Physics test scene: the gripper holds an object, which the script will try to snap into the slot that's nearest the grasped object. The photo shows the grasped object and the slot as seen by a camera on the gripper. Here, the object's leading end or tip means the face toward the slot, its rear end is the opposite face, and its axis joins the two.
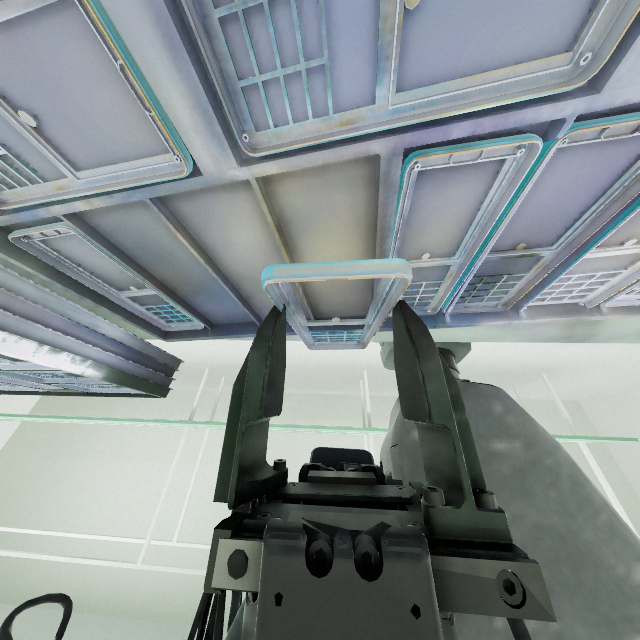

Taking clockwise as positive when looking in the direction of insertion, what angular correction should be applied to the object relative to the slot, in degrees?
-6°
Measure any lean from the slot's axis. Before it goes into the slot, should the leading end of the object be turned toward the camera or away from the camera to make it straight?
away
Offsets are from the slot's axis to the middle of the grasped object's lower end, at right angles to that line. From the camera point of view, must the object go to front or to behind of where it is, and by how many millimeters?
To front, 3.0 mm
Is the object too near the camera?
No
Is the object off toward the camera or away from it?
away
